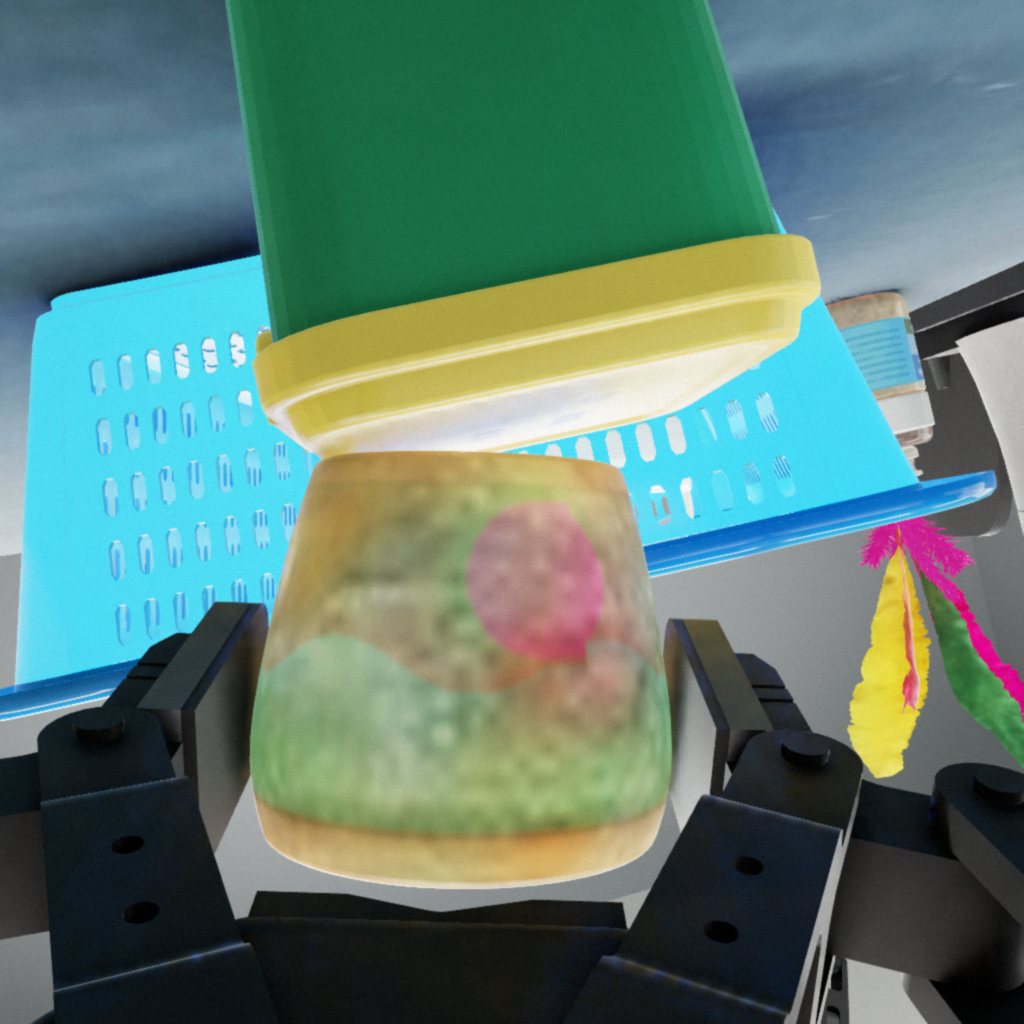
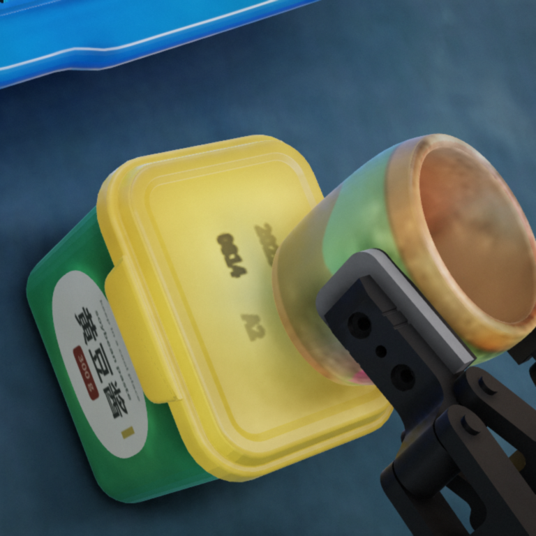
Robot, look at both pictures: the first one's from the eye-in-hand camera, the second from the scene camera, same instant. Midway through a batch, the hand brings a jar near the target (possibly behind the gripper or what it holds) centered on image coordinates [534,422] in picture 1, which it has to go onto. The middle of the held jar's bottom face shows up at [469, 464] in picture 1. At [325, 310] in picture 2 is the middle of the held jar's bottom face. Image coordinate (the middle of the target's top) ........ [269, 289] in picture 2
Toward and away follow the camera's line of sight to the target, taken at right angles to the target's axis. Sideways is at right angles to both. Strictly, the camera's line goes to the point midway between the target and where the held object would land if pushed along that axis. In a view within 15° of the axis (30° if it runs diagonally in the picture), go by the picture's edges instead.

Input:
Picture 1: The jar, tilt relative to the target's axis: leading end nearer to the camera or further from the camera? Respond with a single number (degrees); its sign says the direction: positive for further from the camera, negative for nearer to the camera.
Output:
+1
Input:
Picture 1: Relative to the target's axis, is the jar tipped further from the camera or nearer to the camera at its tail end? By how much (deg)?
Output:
1° nearer
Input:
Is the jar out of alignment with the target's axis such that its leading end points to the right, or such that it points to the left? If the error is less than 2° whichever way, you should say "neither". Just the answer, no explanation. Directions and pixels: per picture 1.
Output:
right
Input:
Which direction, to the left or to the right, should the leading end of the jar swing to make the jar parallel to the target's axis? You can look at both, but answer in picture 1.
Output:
left
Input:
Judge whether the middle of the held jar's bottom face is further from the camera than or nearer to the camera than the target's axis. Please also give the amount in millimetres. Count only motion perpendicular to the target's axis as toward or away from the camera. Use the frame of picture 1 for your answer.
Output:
11 mm nearer
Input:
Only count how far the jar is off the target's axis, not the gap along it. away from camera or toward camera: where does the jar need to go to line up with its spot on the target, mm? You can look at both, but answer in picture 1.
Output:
away from camera, 11 mm
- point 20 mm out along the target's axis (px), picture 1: [561, 547]
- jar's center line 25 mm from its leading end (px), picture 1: [465, 635]
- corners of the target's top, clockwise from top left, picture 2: [114, 168], [299, 131], [411, 402], [234, 470]
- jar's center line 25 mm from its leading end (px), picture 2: [396, 274]
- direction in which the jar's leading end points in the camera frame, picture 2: [-0.72, 0.39, 0.57]
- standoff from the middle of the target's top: 5 mm
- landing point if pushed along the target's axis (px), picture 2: [314, 316]
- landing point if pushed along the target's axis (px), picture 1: [462, 430]
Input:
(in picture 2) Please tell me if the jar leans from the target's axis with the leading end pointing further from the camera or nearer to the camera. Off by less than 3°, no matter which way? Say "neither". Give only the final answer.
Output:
nearer
